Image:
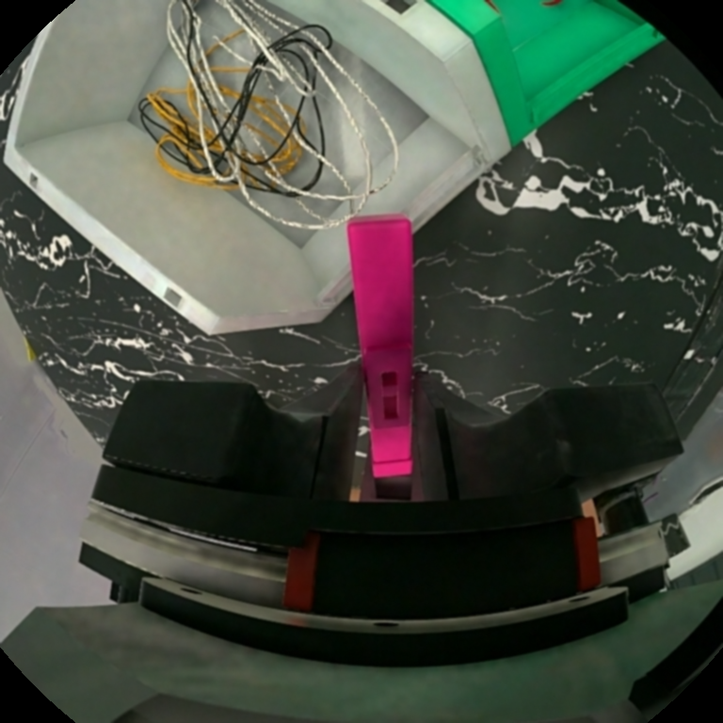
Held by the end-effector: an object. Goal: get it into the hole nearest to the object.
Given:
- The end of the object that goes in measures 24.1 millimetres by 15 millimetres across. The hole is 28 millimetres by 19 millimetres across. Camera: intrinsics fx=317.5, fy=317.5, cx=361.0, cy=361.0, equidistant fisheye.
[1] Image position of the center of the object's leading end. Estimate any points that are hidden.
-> (391, 466)

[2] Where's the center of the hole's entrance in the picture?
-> (391, 487)

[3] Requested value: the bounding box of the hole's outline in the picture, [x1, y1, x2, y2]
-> [369, 474, 413, 501]

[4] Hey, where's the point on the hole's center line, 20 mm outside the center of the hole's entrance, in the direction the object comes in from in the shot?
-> (391, 473)

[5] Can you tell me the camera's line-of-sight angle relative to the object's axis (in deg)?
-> 31

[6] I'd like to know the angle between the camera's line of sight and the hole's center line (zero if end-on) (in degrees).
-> 28

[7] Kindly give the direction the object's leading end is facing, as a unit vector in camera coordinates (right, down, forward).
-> [0.09, 0.77, 0.63]

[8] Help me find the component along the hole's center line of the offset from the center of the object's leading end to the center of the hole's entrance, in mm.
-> 19.4

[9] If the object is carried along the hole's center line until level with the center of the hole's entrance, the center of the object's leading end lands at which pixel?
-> (392, 480)

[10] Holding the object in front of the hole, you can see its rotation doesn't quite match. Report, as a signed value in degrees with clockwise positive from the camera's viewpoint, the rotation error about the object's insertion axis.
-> -11 degrees

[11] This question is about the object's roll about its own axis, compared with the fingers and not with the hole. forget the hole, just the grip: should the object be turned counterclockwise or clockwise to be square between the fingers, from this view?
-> clockwise

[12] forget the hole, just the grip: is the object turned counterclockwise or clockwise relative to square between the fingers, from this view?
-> counterclockwise

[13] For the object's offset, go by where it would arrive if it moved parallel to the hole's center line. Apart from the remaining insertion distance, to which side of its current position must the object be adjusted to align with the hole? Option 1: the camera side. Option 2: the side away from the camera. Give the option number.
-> 1

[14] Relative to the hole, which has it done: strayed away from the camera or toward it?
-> away
